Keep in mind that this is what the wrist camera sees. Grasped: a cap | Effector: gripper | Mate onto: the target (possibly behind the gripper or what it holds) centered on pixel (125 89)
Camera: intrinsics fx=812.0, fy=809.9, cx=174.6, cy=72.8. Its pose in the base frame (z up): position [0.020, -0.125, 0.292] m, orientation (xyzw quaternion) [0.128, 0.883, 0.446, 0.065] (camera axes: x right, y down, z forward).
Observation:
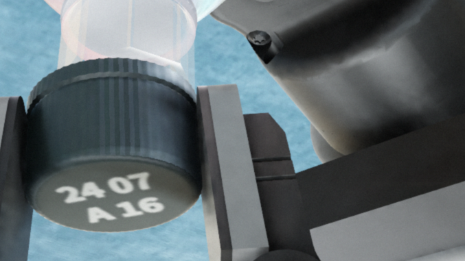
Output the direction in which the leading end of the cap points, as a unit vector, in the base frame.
[0.05, -0.04, -1.00]
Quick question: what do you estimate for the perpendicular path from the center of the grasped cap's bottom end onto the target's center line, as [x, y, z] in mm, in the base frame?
[-2.0, 1.0, 0.0]
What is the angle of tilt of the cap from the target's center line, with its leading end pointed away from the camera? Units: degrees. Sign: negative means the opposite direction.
-1
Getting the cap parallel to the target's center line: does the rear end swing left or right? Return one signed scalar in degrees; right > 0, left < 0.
-4
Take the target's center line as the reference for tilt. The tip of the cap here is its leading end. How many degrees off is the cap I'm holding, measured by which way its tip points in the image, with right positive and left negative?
-4°
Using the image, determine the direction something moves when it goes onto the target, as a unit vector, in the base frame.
[0.00, 0.00, -1.00]
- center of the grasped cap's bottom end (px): [112, 106]
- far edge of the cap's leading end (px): [111, 149]
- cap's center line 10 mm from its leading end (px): [113, 154]
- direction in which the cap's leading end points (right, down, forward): [-0.06, -0.82, 0.57]
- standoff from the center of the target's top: 4.1 mm
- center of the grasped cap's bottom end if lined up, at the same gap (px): [124, 108]
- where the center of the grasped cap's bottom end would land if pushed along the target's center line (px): [113, 88]
